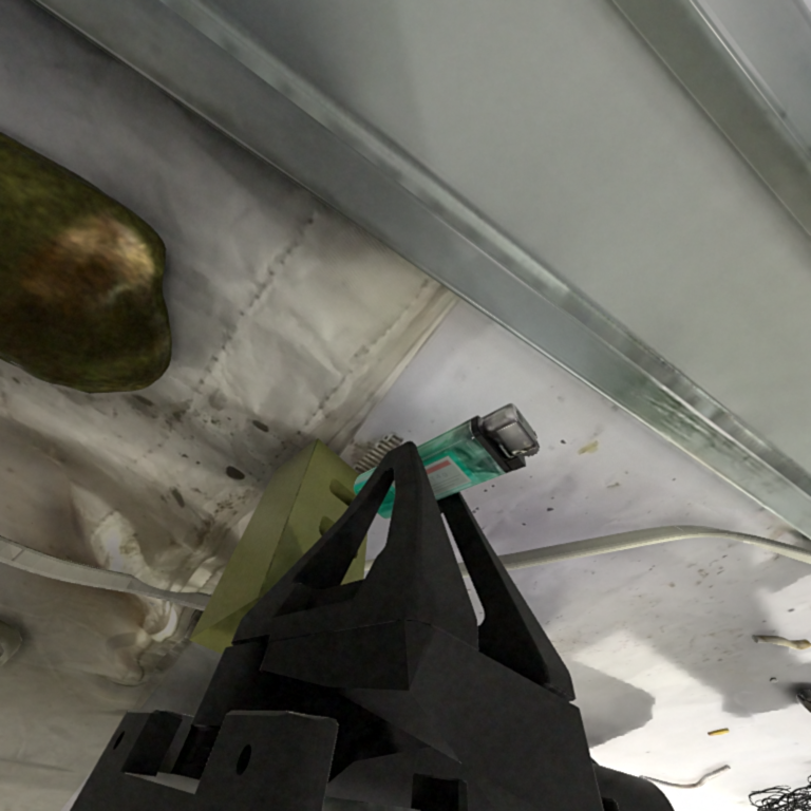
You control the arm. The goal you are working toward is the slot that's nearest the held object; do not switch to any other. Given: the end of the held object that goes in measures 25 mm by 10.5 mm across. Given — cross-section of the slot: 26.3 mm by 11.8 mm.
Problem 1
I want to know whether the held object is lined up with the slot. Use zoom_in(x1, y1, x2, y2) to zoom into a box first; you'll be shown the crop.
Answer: zoom_in(190, 280, 540, 630)
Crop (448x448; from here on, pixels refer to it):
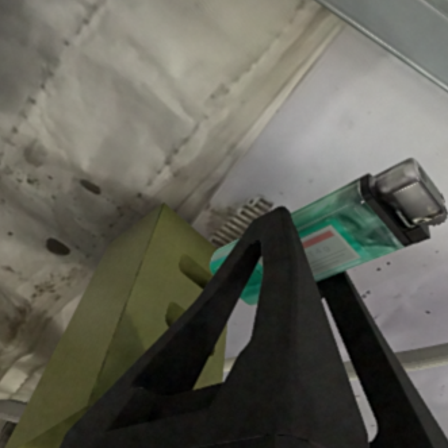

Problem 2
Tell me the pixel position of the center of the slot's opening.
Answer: [191, 328]

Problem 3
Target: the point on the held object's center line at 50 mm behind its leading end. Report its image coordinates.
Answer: [345, 228]

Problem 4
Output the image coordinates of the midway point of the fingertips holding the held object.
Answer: [295, 235]

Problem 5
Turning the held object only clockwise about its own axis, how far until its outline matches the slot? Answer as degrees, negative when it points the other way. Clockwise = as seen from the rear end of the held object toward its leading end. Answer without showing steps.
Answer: -3

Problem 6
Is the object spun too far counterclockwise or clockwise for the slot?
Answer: Clockwise

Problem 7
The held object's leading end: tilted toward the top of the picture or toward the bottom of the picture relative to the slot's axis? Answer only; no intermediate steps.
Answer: up

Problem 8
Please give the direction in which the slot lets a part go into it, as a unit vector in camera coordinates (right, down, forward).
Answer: [-0.78, 0.57, 0.27]

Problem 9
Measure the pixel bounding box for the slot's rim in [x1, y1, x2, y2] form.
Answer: [165, 301, 215, 356]

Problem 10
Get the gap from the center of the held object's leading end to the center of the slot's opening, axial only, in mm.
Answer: 26.0 mm

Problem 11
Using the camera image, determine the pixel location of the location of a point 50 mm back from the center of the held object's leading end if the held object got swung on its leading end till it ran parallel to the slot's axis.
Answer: [344, 206]

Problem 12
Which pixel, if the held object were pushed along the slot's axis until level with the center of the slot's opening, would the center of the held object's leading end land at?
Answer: [183, 311]

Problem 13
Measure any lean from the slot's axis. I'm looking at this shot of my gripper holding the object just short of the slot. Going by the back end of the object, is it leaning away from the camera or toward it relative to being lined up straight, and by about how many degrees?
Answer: Toward the camera, 12°

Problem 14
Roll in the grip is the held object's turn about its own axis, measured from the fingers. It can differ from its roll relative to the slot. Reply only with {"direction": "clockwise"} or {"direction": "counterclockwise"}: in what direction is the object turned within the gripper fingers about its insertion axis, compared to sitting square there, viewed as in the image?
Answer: {"direction": "clockwise"}

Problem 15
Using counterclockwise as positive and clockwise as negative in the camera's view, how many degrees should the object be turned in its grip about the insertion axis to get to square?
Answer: +6°

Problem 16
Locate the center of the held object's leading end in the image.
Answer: [233, 278]

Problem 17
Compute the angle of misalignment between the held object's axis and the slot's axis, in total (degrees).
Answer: 14 degrees
